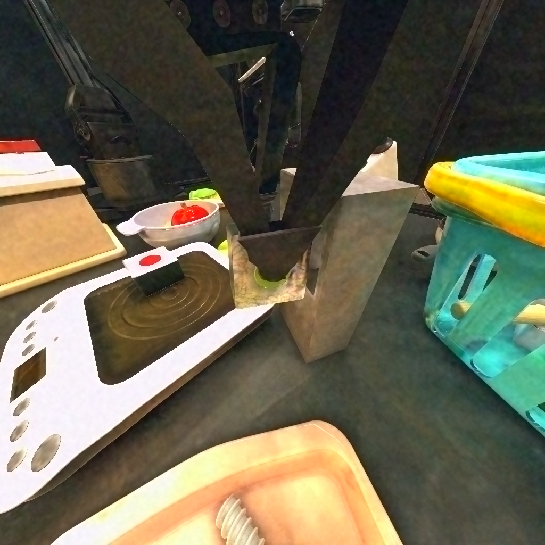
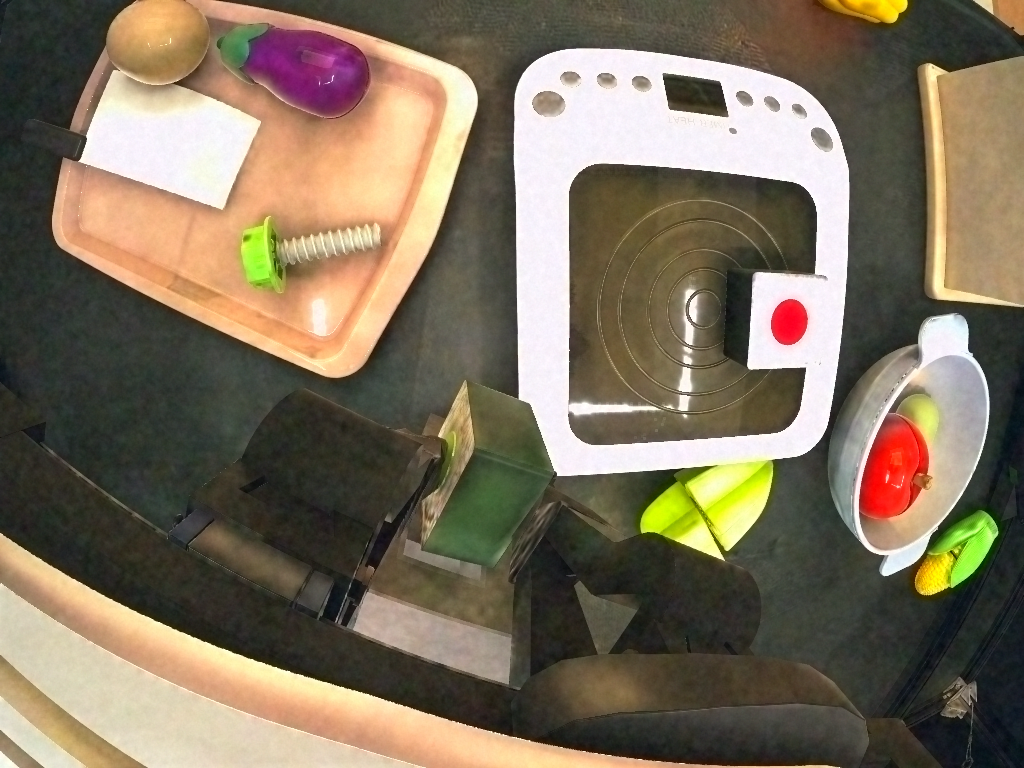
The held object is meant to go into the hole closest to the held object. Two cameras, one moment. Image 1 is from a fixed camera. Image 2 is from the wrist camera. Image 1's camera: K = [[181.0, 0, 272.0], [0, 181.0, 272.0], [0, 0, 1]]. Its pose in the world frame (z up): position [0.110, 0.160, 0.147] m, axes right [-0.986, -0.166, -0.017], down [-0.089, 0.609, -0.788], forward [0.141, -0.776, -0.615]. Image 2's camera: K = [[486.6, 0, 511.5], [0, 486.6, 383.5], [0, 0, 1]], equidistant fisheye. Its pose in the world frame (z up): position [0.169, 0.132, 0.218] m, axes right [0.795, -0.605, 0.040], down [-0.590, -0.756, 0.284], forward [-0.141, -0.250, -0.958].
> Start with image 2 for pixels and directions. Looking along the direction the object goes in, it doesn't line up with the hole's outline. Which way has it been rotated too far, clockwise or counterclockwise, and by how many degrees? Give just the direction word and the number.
counterclockwise 10
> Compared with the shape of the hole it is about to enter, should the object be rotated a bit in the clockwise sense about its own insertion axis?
Yes
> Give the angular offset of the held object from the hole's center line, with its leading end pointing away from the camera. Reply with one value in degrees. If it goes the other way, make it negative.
6
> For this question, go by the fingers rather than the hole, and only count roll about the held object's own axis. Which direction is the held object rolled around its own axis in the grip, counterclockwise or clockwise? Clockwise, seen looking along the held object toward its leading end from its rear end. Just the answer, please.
counterclockwise
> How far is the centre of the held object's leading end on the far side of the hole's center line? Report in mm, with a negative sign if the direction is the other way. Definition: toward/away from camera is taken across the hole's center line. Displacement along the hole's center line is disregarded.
-0.1
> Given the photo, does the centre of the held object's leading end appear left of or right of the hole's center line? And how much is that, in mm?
0.0 mm
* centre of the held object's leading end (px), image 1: (299, 260)
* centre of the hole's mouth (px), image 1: (307, 258)
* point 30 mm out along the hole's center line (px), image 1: (256, 269)
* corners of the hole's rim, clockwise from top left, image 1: (301, 217), (324, 236), (313, 296), (296, 273)
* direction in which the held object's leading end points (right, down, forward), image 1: [0.95, -0.10, 0.29]
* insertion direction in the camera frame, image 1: [0.94, -0.22, 0.25]
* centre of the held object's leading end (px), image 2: (453, 518)
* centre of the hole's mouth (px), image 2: (447, 530)
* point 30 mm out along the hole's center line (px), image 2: (484, 450)
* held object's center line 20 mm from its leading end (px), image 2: (480, 469)
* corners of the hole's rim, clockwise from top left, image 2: (420, 488), (483, 511), (481, 581), (401, 554)
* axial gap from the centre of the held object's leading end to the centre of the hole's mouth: 5.2 mm
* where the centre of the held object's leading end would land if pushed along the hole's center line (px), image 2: (447, 531)
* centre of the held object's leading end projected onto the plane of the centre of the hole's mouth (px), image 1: (307, 258)
